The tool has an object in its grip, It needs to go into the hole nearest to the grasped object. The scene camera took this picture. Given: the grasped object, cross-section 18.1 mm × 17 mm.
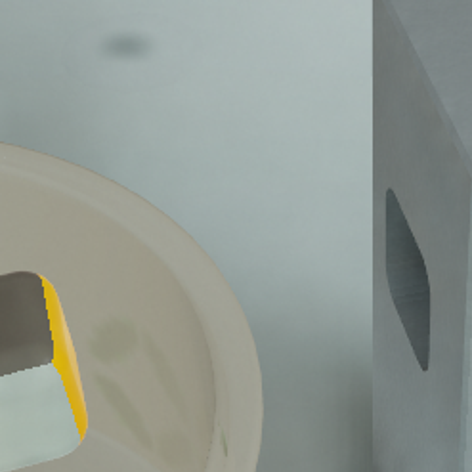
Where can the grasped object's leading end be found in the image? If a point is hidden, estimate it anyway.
(72, 355)
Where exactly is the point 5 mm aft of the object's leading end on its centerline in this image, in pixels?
(27, 366)
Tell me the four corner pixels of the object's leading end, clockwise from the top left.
(48, 260), (77, 351), (96, 450), (67, 359)
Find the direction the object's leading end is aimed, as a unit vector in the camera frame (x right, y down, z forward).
[0.94, -0.24, 0.26]
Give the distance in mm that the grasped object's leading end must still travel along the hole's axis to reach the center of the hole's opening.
39.8 mm
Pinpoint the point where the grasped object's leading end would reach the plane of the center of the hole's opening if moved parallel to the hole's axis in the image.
(412, 288)
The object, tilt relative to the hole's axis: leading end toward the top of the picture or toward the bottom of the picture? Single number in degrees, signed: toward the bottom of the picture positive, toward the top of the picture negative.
-3
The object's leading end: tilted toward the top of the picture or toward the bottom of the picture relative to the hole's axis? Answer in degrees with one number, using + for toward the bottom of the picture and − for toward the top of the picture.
-3
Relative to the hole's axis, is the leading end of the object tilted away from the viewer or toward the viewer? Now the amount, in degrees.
4° toward
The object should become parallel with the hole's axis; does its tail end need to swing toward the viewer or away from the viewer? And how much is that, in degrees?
4° toward
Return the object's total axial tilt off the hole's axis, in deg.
6
